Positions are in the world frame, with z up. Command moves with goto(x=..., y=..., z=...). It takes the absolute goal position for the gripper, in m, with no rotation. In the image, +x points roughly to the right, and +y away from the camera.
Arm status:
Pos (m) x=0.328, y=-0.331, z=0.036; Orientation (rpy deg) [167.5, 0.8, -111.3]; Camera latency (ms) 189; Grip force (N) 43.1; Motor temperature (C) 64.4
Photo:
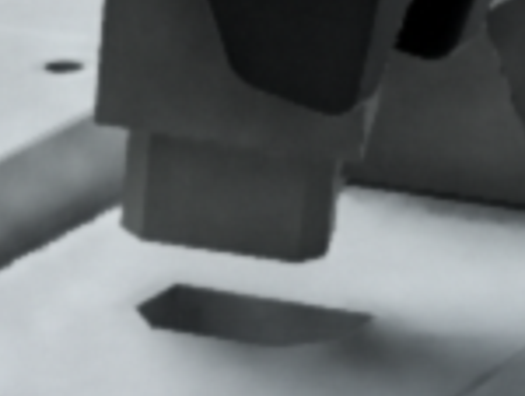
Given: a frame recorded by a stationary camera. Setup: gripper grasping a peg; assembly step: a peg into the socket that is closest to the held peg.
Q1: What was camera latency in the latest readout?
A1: 189 ms
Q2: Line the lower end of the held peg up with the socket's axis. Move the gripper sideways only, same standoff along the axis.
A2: goto(x=0.329, y=-0.332, z=0.036)
